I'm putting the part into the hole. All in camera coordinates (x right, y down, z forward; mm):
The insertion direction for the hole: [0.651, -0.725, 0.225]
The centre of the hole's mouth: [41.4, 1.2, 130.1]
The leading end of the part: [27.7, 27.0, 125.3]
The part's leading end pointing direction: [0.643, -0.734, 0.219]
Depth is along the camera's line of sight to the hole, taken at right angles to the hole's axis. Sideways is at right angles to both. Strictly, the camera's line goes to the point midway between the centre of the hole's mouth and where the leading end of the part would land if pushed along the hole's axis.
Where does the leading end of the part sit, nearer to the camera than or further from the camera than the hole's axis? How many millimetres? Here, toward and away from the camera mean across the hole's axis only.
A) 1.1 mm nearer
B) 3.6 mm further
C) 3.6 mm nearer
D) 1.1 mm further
B
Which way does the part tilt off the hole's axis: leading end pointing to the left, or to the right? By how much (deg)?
0.5° left
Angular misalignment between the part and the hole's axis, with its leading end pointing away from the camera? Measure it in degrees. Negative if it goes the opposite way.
-0.5
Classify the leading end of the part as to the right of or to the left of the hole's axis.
Right
